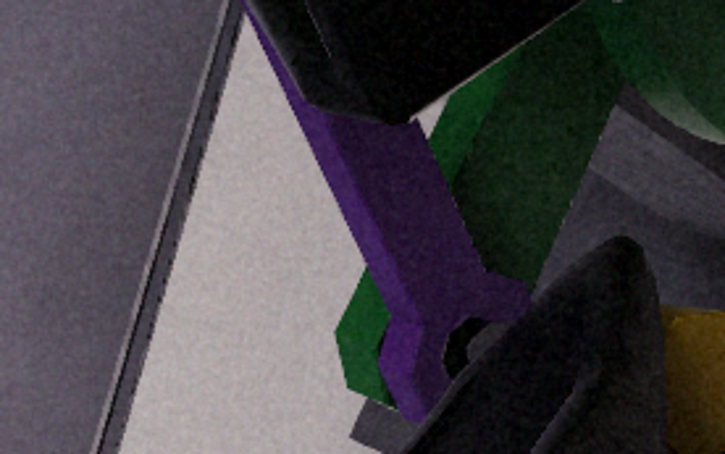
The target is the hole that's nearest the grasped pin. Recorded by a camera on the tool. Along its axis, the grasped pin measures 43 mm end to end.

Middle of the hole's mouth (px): (479, 354)
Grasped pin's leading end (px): (477, 350)
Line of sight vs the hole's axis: 41°
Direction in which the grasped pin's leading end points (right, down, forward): [-0.56, -0.04, 0.83]
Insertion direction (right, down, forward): [-0.69, -0.19, 0.69]
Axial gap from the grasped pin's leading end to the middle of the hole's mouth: 4.0 mm
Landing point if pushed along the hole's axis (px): (454, 342)

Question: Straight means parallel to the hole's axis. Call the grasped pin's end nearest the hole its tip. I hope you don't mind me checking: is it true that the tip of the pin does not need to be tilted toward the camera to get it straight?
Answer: No

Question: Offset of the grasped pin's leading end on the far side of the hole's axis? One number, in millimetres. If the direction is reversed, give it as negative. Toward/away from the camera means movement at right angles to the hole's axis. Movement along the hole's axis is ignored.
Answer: -4.1

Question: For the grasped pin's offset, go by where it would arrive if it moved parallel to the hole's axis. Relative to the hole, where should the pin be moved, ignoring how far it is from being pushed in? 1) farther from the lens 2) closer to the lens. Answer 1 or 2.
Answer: 1
